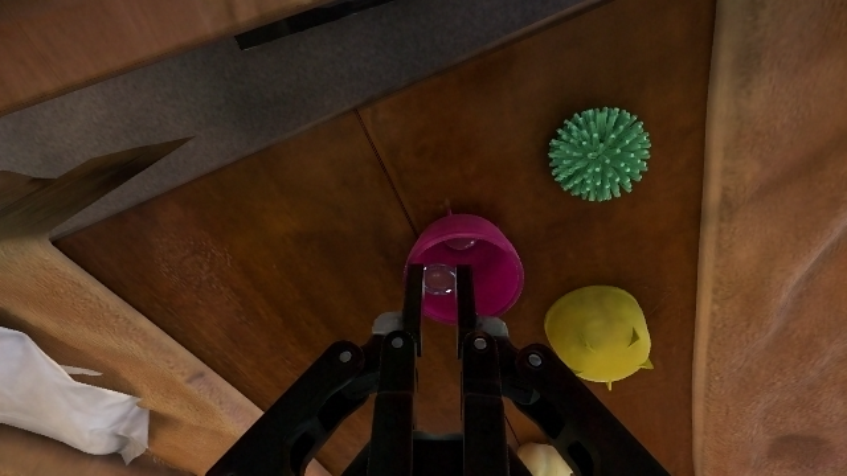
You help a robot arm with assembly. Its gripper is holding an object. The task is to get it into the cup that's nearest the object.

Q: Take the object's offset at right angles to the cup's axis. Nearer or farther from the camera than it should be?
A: nearer
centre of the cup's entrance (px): (463,284)
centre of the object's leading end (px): (438,275)
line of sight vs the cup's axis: 40.3°
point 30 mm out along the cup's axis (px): (466,330)
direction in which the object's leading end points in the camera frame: [0.03, -0.62, 0.78]
